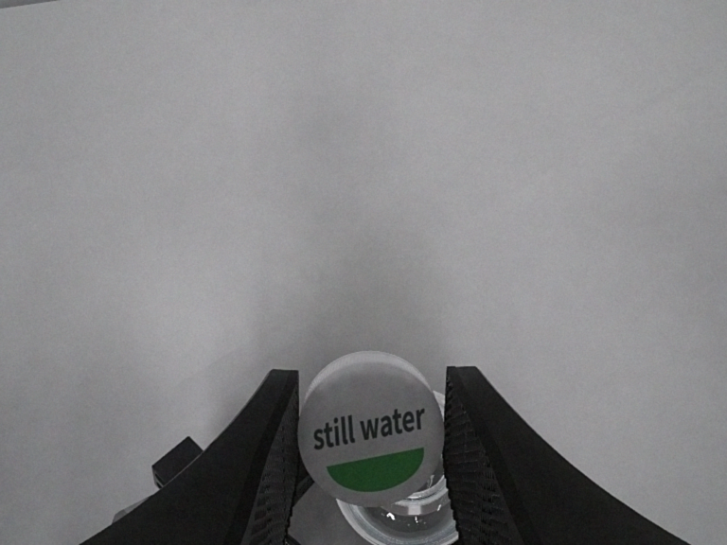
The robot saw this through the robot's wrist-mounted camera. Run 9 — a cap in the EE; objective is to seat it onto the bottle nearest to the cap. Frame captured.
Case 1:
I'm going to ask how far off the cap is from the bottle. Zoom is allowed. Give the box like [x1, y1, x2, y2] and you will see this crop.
[220, 235, 530, 545]
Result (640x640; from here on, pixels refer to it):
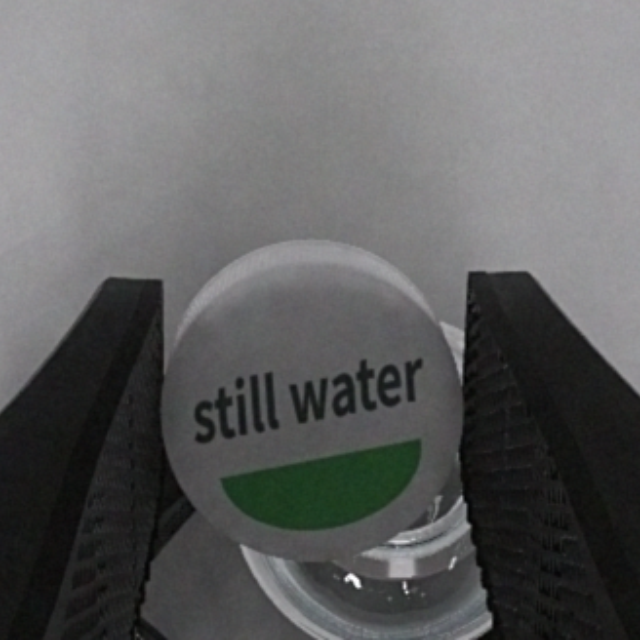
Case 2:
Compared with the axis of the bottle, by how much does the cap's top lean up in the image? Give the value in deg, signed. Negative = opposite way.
-26
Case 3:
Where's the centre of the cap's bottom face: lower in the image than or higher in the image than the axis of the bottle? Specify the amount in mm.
higher, 5 mm
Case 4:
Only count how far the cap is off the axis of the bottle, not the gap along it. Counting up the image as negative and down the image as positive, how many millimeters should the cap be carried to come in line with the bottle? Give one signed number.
+5 mm
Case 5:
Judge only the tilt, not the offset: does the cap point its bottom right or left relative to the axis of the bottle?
left
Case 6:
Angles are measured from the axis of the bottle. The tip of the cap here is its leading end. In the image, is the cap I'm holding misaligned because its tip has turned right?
No
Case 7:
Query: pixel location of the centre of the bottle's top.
(391, 435)
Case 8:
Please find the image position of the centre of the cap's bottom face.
(309, 379)
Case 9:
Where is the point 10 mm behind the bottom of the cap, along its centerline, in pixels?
(312, 409)
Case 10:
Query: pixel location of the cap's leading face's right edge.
(450, 374)
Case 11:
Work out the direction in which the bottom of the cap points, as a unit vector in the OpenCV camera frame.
[-0.02, -0.04, 1.00]
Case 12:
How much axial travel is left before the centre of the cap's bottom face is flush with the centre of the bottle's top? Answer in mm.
Can't tell exactly from nearly end-on: roughly 5 to 21 mm. A look from the side would help.
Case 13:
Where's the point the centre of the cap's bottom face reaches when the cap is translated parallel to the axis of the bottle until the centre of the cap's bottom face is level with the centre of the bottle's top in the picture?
(317, 397)
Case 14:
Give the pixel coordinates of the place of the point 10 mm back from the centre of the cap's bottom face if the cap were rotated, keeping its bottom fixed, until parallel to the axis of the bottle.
(303, 365)
